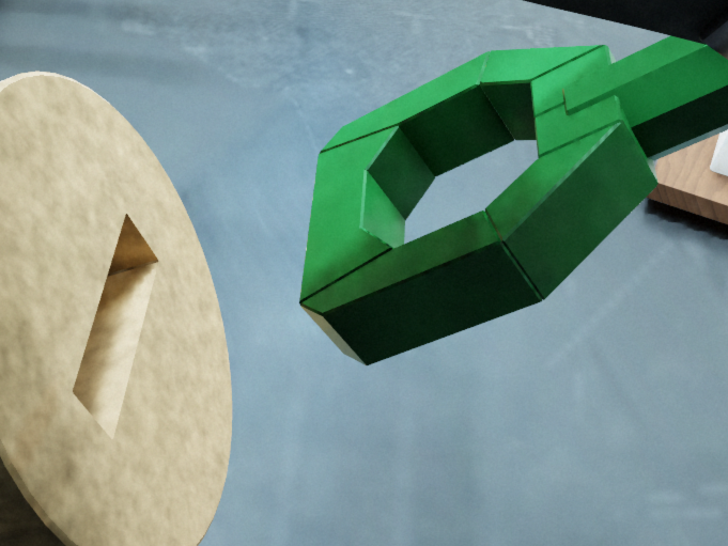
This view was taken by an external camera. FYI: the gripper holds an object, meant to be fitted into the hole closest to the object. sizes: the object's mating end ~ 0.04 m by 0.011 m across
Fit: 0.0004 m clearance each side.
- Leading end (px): x=329, y=248
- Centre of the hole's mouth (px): x=119, y=319
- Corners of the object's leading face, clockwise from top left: x=317, y=147, x=356, y=196, x=342, y=362, x=296, y=311
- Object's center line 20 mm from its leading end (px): x=457, y=191
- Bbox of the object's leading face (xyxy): [296, 147, 356, 362]
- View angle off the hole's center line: 61.0 deg
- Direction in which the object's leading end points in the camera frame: [-0.78, 0.33, 0.54]
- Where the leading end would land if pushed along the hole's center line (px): x=100, y=310
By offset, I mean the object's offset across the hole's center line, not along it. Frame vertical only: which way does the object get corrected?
Toward the bottom
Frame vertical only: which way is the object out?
Toward the top
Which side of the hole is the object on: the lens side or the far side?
the lens side
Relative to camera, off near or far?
Near
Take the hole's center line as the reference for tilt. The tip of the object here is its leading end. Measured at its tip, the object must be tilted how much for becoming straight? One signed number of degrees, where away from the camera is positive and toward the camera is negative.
-7.2°
